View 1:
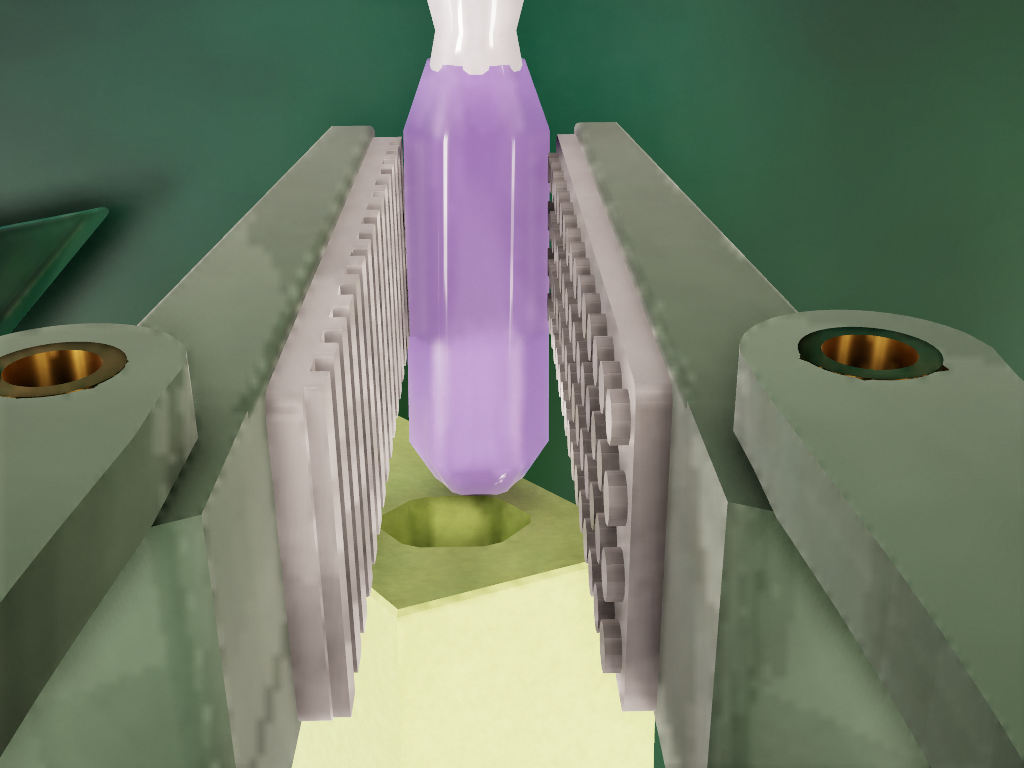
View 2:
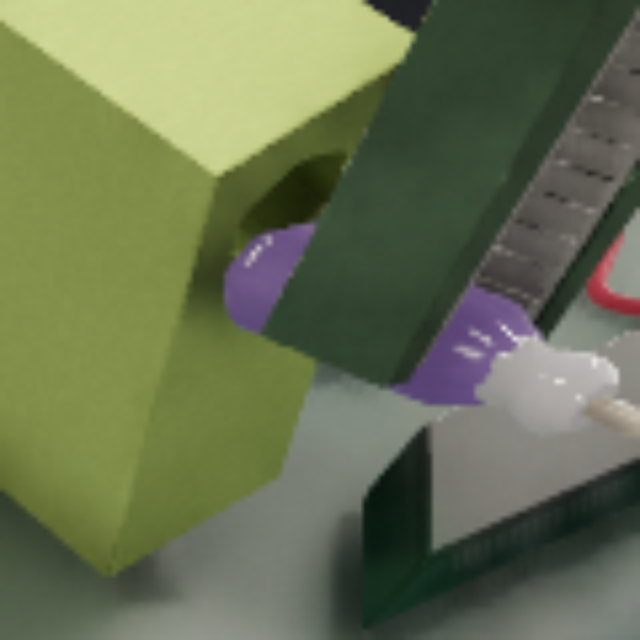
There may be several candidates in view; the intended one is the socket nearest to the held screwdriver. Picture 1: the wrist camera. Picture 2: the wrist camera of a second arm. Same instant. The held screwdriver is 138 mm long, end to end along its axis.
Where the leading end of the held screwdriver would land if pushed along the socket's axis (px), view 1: (479, 497)

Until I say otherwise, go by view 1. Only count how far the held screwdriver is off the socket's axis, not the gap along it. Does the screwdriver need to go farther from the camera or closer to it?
Closer to the camera, by 7.5 mm.

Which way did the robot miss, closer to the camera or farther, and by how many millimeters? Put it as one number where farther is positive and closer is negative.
+7.5 mm

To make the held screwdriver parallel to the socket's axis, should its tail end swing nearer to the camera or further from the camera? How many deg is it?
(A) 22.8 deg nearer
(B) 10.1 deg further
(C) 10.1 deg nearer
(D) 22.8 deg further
B
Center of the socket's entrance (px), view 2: (288, 205)
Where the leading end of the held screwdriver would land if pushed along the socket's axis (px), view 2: (240, 254)
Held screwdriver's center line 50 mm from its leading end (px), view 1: (475, 39)

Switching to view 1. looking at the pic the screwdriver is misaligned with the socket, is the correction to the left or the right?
to the left

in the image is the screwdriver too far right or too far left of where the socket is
too far right
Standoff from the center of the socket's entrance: 2.9 mm
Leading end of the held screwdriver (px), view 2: (253, 263)
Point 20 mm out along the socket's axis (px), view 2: (378, 269)
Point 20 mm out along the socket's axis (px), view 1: (450, 347)
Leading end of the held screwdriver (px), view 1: (479, 474)
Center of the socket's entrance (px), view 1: (453, 520)
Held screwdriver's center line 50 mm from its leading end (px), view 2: (522, 376)

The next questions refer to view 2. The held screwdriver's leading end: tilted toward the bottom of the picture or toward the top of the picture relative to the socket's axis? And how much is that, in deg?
Down, 8.9 deg

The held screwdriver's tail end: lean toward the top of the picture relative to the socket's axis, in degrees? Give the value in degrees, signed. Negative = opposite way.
+8.9
